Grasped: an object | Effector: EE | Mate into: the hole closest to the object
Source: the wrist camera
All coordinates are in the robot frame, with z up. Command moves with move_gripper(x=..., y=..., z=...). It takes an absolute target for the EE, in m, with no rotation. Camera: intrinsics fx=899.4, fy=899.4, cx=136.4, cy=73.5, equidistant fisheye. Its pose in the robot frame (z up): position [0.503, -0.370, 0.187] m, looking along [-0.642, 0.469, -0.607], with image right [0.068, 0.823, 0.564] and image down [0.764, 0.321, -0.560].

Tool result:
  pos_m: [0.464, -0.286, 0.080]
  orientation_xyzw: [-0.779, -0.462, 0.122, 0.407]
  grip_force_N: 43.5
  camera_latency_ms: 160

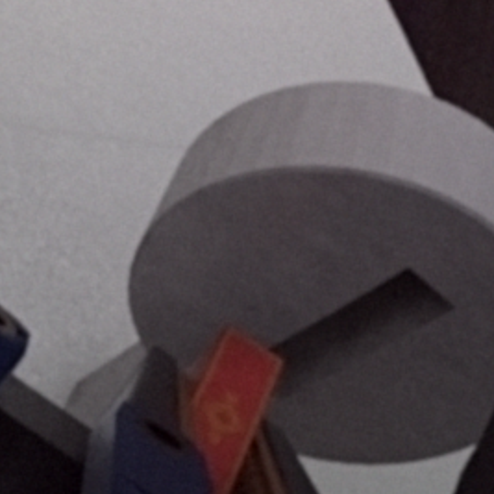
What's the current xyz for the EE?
[0.464, -0.286, 0.080]
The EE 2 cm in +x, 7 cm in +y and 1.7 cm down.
move_gripper(x=0.484, y=-0.216, z=0.063)
